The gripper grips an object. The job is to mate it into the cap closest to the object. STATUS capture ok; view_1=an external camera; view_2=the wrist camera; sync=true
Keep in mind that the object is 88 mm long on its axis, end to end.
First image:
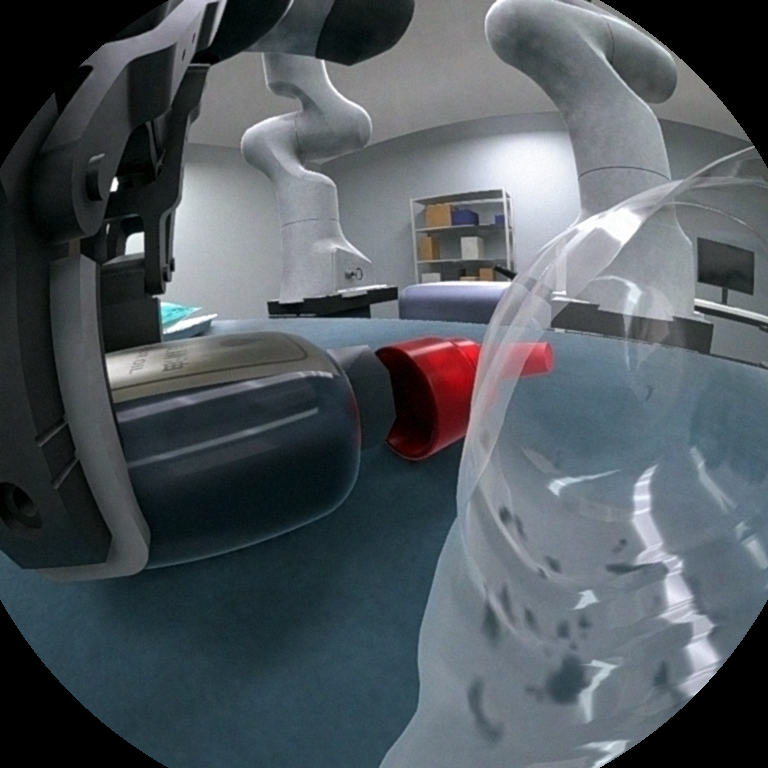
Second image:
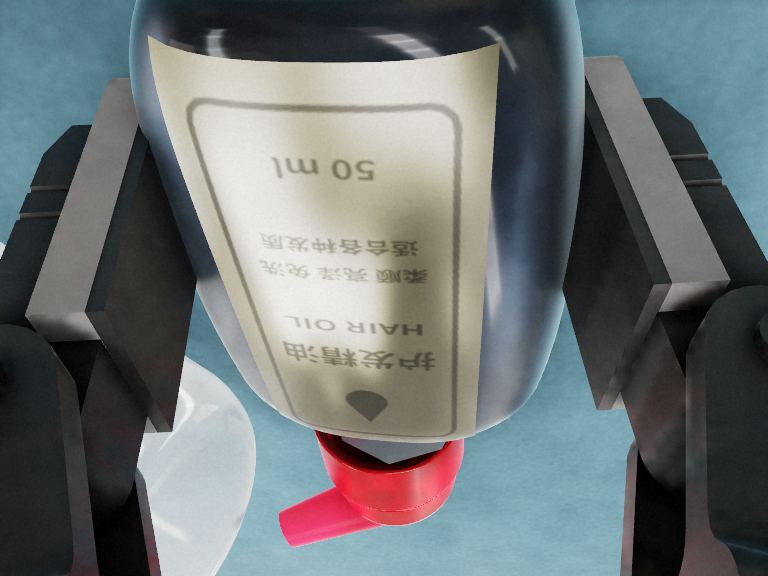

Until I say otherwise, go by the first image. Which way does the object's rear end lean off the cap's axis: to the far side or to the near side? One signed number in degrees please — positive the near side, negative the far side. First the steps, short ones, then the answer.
If it were straight, the object would be seen about 61° from end-on
It's seen about 60° from end-on
Its rear end leans 61 - 60 = 1° to the near side, so its leading end points to the far side
So: +1
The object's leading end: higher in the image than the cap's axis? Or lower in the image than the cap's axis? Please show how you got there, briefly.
Leading end at (364, 395), cap at (396, 405)
Gap along the axis ≈ 7.7 mm
Pushed straight in, it lands at (388, 387)
Its miss has a component of 19.2 px toward the top of the picture
Scale that way ≈ 3.77 px/mm
Offset = 19.2 / 3.77 = 5.1 mm
So: Higher
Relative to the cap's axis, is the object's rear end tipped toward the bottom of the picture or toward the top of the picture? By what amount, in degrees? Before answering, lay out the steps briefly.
Leading end at (364, 395)
50 mm back along its center line: (157, 438)
If it were straight, that would be at (163, 459)
The difference has a component of 21.4 px toward the top of the picture
At about 4.94 px/mm, that's 21.4 / 4.94 = 4.3 mm
Its rear end leans asin(4.3 / 50) = 5° that way, so its leading end points toward the bottom of the picture
So: 5° up
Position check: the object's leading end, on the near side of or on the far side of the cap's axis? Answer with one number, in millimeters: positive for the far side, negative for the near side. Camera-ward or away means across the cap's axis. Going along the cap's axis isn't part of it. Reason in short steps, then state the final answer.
The first image: leading end at (364, 395), cap at (396, 405)
The second image: leading end at (397, 400), cap at (387, 404)
Let g be the gap along the axis, d the offset away from the first image's camera, and s the offset downward in the first image
s ≈ -5.1 mm
In the first image it looks 6.6 mm out along the axis: 0.83 g + 0.56 d + 0.02 s = 6.6
In the second image it looks 2.1 mm across the axis (right is positive): 0.95 d - 0.31 s = 2.1
Solving: g = 7.7 mm, d = 0.5 mm
So: +0.5
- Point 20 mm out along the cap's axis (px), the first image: (329, 429)
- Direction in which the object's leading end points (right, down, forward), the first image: [0.81, -0.16, 0.56]
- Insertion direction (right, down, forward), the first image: [0.80, -0.25, 0.55]
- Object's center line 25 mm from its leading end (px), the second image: (388, 326)
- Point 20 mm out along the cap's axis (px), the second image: (377, 343)
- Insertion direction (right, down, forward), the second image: [0.09, 0.68, 0.72]
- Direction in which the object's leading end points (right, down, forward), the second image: [0.07, 0.62, 0.78]
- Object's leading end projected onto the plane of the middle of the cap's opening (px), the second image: (400, 422)
